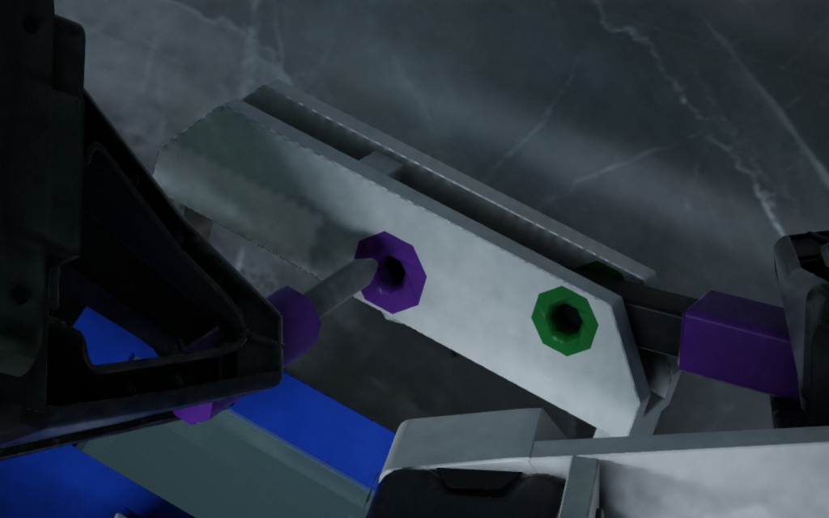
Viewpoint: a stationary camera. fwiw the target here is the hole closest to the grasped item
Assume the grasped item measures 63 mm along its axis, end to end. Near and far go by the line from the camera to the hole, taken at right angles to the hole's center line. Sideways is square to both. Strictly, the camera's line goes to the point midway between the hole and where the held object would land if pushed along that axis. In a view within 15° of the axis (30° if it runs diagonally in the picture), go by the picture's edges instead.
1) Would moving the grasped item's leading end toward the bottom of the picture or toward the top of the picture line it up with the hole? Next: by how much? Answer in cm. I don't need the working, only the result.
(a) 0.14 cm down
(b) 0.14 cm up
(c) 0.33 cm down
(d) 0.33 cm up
c
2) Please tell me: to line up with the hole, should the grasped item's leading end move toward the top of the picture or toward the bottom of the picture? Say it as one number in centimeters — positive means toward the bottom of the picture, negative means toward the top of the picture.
+0.33
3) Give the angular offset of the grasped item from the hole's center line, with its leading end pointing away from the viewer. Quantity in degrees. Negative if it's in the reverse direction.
-6
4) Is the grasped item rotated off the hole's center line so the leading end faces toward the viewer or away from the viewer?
Toward
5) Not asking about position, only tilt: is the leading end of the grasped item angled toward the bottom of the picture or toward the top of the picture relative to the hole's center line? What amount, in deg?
Up, 2°
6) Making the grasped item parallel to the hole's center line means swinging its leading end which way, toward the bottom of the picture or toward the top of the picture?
Down
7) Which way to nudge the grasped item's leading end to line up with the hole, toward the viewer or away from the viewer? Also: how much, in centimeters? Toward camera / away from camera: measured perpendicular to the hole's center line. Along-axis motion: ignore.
Away, 0.43 cm
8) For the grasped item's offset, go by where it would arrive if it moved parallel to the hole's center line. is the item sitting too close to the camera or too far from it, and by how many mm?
too close to the camera, 4.3 mm
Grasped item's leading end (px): (373, 263)
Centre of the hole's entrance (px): (388, 272)
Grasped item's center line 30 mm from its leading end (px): (288, 321)
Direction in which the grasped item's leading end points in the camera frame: [0.55, -0.38, 0.75]
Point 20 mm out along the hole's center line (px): (339, 304)
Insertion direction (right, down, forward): [0.49, -0.31, 0.81]
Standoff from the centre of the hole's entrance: 0.86 cm
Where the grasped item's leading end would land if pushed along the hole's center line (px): (394, 250)
